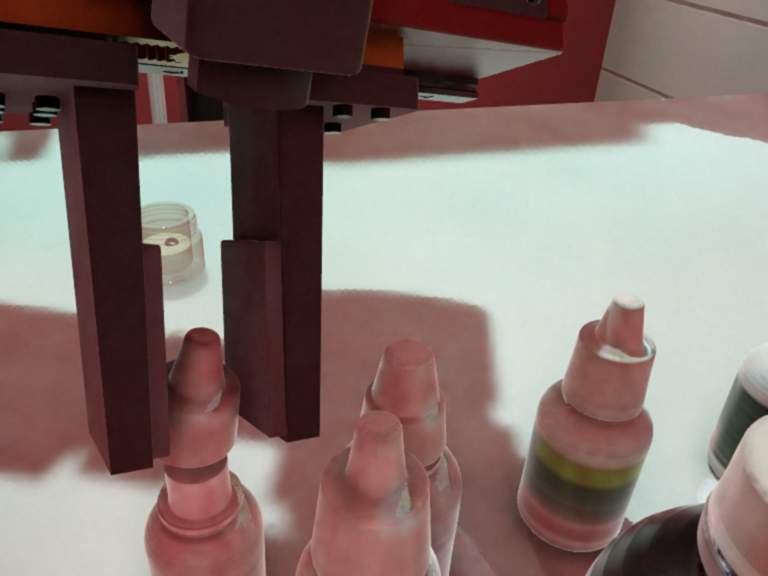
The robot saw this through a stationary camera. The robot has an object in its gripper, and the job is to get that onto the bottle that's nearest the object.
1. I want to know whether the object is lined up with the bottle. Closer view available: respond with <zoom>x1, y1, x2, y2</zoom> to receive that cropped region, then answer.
<zoom>50, 290, 290, 530</zoom>
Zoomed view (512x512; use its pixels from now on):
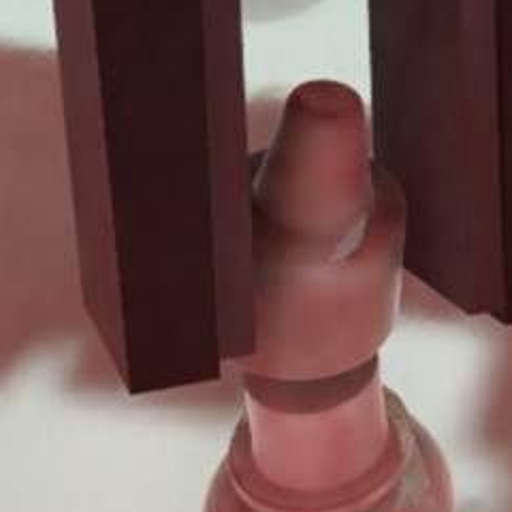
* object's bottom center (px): [297, 308]
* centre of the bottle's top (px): [311, 363]
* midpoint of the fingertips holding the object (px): [324, 298]
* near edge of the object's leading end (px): [306, 383]
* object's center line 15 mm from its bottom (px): [313, 190]
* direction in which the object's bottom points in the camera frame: [-0.24, 0.83, 0.51]
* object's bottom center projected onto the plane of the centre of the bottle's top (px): [303, 349]
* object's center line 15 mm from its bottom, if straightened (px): [281, 186]
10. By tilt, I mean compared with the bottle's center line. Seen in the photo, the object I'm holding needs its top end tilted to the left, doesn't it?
Yes
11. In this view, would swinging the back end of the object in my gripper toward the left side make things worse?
No
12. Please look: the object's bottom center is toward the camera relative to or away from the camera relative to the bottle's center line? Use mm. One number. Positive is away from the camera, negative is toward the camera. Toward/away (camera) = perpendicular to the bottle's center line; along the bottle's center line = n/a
2.2
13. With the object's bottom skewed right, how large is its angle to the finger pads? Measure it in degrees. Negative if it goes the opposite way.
-0.3
